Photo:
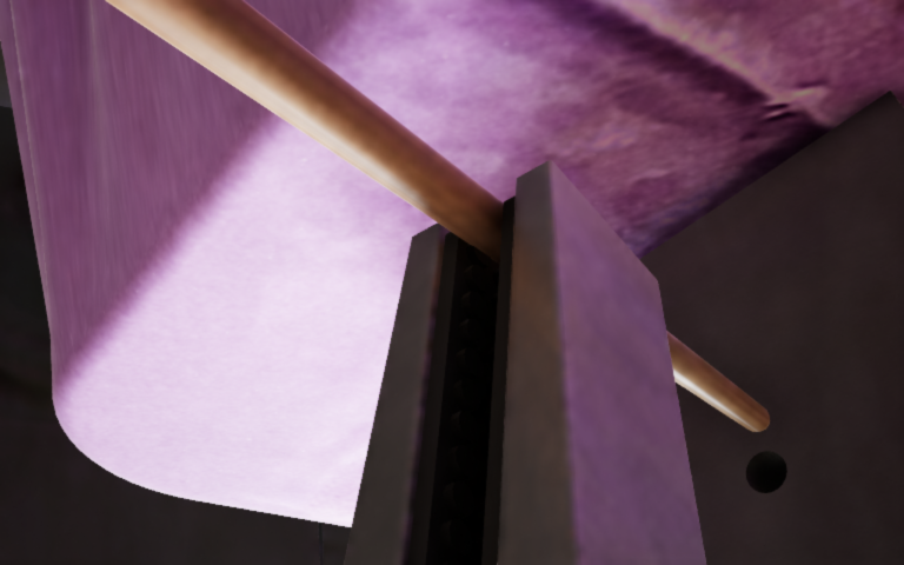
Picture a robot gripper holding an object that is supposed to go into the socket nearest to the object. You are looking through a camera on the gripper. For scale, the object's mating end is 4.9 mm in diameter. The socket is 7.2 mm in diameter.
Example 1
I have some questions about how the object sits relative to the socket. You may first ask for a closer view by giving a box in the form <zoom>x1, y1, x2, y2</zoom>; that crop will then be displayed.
<zoom>644, 290, 904, 550</zoom>
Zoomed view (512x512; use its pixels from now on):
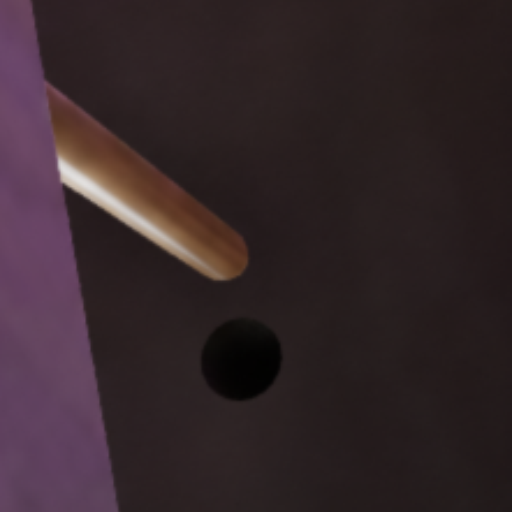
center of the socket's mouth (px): (240, 359)
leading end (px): (230, 261)
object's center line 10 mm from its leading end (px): (173, 219)
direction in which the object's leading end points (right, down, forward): [0.61, 0.39, 0.69]
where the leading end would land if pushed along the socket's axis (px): (336, 336)
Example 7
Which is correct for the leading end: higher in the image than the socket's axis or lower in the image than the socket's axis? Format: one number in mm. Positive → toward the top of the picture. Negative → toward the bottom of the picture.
+0.1
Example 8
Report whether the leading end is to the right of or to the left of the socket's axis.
right
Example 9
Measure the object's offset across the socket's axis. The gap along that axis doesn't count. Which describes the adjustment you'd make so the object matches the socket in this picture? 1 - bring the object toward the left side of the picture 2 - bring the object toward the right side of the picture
1
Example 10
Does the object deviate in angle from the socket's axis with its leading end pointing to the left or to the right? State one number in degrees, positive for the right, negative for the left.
0
